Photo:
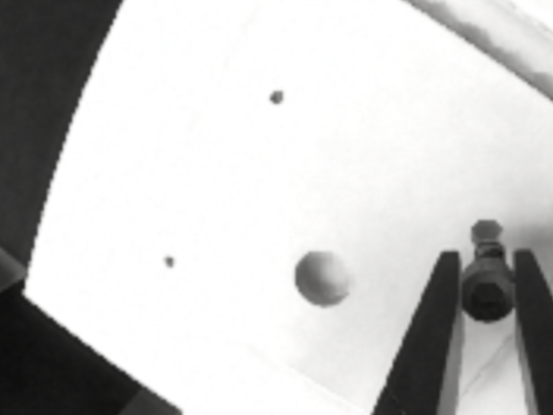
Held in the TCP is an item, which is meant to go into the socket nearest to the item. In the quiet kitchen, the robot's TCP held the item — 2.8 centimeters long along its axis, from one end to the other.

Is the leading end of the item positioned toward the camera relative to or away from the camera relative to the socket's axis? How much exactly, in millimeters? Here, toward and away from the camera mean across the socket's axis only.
away, 2.6 mm
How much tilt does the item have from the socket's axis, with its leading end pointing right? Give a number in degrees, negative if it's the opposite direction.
2
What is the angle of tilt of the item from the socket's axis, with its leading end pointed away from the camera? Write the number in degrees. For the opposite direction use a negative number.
-2
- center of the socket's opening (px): [487, 235]
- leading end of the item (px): [489, 252]
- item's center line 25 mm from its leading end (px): [488, 291]
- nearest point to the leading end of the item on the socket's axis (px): [487, 243]
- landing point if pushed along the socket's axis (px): [489, 244]
